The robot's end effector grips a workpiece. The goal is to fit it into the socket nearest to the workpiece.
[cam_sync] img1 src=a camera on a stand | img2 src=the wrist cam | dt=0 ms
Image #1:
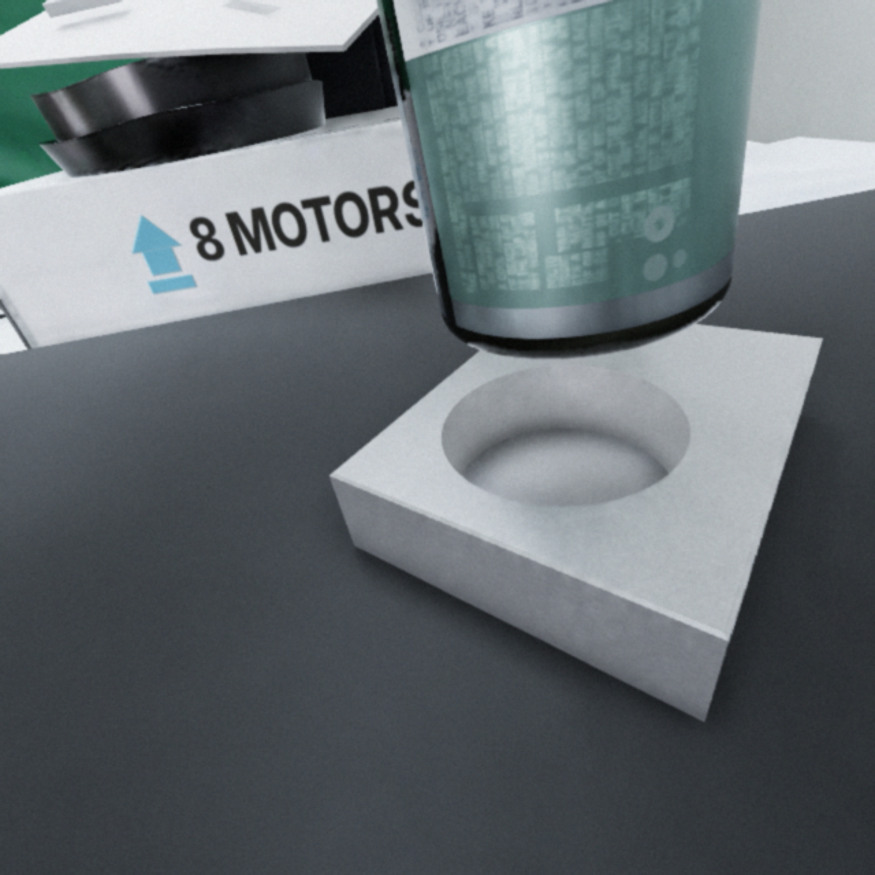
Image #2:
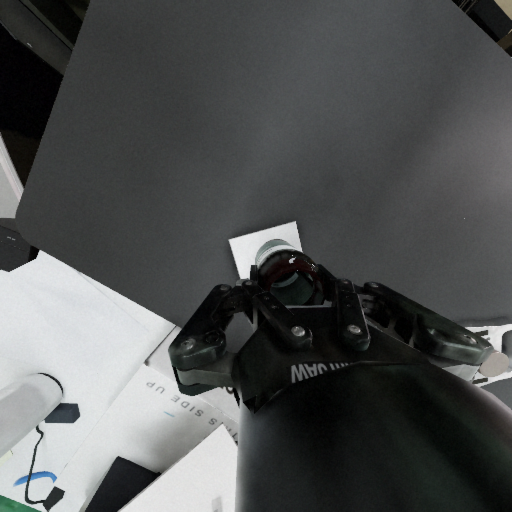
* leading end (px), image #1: (576, 304)
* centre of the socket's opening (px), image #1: (558, 423)
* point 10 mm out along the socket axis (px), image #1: (558, 391)
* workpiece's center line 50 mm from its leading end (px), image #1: (561, 48)
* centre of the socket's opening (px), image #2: (276, 257)
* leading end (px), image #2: (275, 260)
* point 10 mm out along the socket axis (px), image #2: (277, 258)
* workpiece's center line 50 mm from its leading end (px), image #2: (281, 271)
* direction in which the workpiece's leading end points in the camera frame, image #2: [-0.01, -0.23, 0.97]
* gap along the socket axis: 32.2 mm
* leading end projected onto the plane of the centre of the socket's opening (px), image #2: (273, 256)
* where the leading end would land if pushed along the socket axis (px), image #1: (576, 416)
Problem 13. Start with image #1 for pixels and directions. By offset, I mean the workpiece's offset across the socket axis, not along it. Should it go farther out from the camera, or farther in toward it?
Farther in toward the camera, 3.0 mm.
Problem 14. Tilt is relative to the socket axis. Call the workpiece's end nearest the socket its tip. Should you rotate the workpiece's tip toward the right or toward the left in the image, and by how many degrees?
Toward the left, 3°
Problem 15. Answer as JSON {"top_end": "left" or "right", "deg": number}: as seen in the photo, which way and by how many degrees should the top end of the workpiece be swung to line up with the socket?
{"top_end": "right", "deg": 3}
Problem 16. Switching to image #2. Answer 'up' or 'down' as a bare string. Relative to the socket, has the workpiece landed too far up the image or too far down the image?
up
